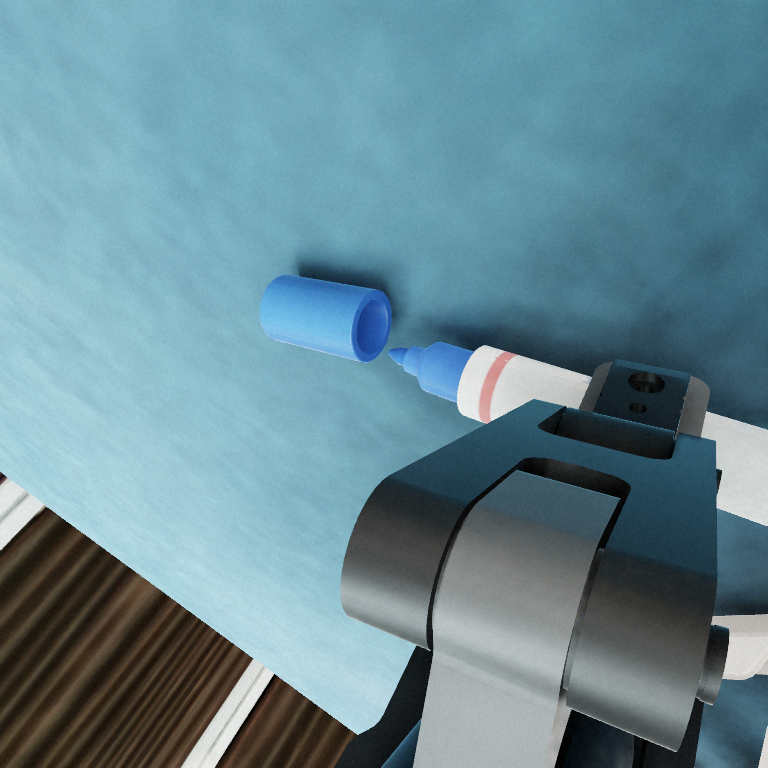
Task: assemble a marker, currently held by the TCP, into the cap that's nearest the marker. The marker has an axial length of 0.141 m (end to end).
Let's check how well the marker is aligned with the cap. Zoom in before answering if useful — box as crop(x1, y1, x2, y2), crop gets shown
crop(340, 250, 540, 450)
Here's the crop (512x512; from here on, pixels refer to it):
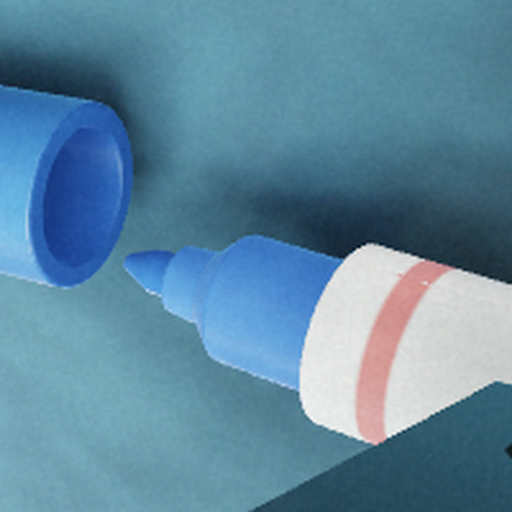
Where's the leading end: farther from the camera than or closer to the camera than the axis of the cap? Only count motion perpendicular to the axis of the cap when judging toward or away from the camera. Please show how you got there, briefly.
Leading end at (126, 261), cap at (84, 196)
Gap along the axis ≈ 2.5 mm
Pushed straight in, it lands at (106, 256)
Its miss has a component of 34.6 px farther from the camera
Scale that way ≈ 5.09 px/mm
Offset = 34.6 / 5.09 = 6.8 mm
Answer: farther
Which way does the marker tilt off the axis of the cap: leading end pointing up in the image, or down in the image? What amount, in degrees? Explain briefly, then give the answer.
Leading end at (126, 261)
30 mm back along its center line: (387, 347)
If it were straight, that would be at (395, 323)
The difference has a component of 25.5 px down in the image
At about 10.6 px/mm, that's 25.5 / 10.6 = 2.4 mm
Its tail end leans asin(2.4 / 30) = 5° that way, so its leading end points up in the image
Answer: up, 5 degrees
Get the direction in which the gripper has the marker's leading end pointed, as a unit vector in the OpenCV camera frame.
[-0.81, -0.30, 0.50]
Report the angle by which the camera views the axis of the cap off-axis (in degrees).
58 degrees
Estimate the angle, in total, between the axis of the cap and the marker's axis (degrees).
5 degrees
